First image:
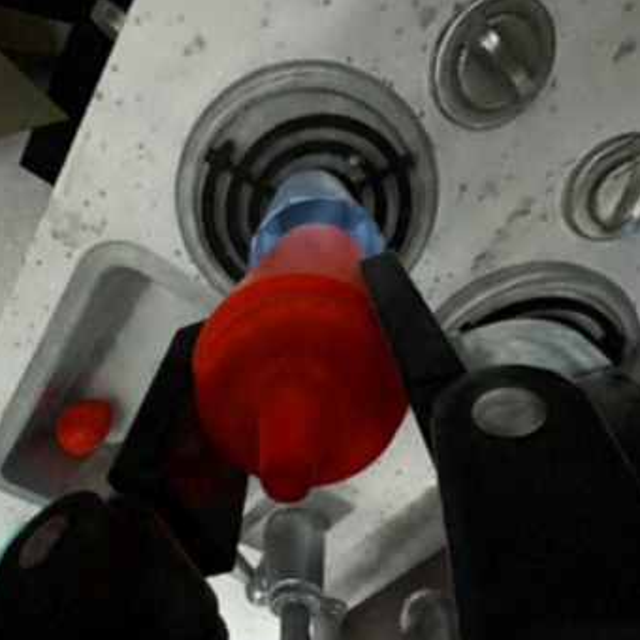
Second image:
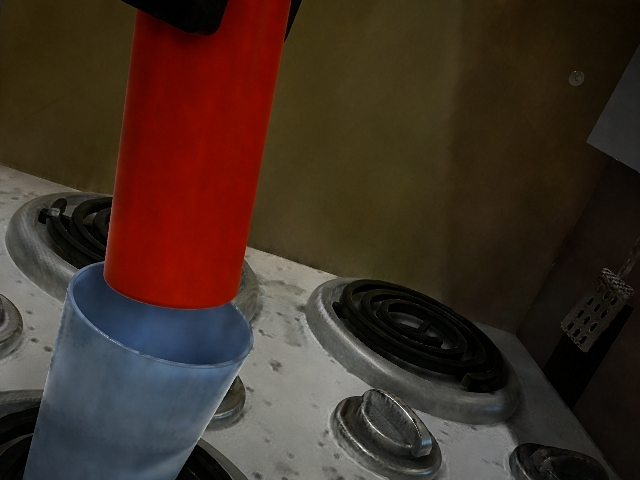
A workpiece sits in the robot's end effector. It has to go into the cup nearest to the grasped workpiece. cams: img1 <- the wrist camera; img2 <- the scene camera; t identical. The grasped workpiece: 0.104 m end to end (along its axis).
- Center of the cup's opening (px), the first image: (317, 264)
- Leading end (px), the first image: (316, 272)
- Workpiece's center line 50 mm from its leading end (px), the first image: (309, 318)
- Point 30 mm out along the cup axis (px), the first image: (322, 304)
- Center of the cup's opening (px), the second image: (164, 310)
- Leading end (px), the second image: (171, 286)
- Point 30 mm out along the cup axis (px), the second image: (204, 206)
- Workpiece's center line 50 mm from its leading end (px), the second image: (202, 86)
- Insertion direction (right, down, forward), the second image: [-0.38, 0.87, 0.31]
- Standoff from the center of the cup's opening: 7.1 mm
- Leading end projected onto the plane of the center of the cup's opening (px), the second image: (162, 310)
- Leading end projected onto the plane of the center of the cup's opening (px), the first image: (315, 264)
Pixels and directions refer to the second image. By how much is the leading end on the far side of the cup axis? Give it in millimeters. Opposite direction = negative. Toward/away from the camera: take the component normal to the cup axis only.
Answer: -0.5
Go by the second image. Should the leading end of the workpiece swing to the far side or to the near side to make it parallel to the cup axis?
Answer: Far side
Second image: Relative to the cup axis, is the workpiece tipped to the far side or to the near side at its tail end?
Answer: Far side
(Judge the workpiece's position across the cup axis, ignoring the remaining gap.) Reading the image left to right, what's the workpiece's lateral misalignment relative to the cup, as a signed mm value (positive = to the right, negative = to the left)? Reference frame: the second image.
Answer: -0.6 mm
